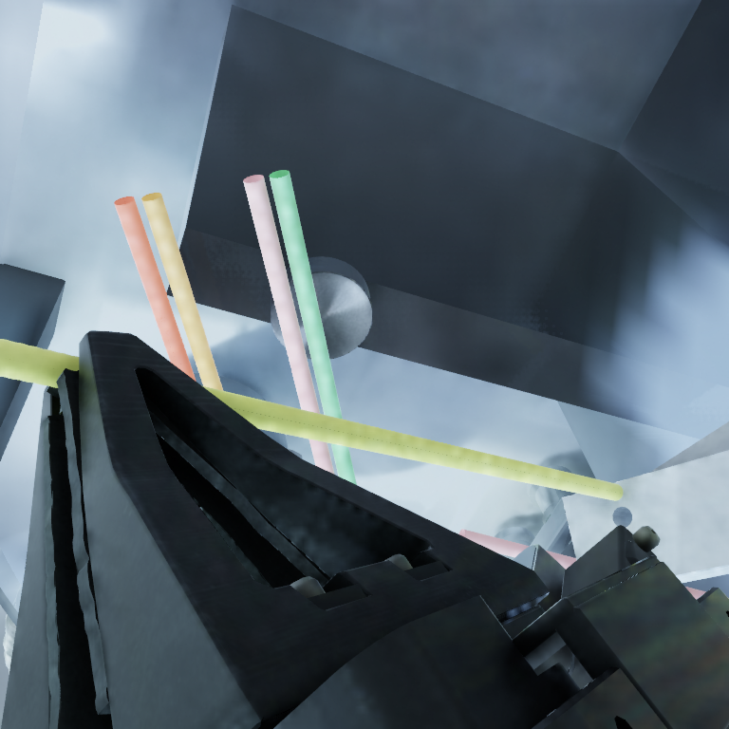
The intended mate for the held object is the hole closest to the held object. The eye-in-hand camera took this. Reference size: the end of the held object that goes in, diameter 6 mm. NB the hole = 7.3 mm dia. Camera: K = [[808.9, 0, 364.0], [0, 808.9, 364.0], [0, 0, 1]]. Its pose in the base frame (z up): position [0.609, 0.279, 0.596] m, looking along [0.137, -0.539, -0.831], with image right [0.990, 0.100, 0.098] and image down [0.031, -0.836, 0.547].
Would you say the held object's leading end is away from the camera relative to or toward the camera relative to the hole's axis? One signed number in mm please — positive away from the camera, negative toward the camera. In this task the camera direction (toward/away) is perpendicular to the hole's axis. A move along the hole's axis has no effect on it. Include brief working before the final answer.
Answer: Leading end at (615, 492), hole at (622, 517)
Gap along the axis ≈ 4.4 mm
Pushed straight in, it lands at (620, 493)
Its miss has a component of 4.5 px away from the camera
Scale that way ≈ 2.74 px/mm
Offset = 4.5 / 2.74 = 1.6 mm
Final answer: +1.6
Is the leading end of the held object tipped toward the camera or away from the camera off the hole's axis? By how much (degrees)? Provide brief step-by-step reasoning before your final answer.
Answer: Leading end at (615, 492)
50 mm back along its center line: (541, 476)
If it were straight, that would be at (542, 479)
The difference has a component of 1.0 px away from the camera
At about 2.93 px/mm, that's 1.0 / 2.93 = 0.3 mm
Its back end leans asin(0.3 / 50) = 0° that way
Final answer: 0°
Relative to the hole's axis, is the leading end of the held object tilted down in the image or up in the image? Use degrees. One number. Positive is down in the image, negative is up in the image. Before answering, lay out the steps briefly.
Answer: Leading end at (615, 492)
50 mm back along its center line: (541, 476)
If it were straight, that would be at (542, 479)
The difference has a component of 2.7 px up in the image
At about 3.31 px/mm, that's 2.7 / 3.31 = 0.8 mm
Its back end leans asin(0.8 / 50) = 1° that way, so its leading end points down in the image
Final answer: +1
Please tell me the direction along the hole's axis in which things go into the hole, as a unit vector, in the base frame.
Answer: [0.76, -0.48, -0.43]
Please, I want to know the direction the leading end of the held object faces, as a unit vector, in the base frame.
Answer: [0.77, -0.49, -0.41]
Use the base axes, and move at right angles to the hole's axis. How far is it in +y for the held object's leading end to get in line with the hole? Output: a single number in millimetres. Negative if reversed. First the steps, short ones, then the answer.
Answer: Move down in the image ≈ 8.1 mm, along [-0.14, -0.77, 0.62]
Move away from the camera ≈ -1.6 mm, along [-0.63, -0.42, -0.66]
y: 8.1 × -0.77 + -1.6 × -0.42 = -5.6 mm
Final answer: -5.6
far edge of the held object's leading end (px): (607, 491)
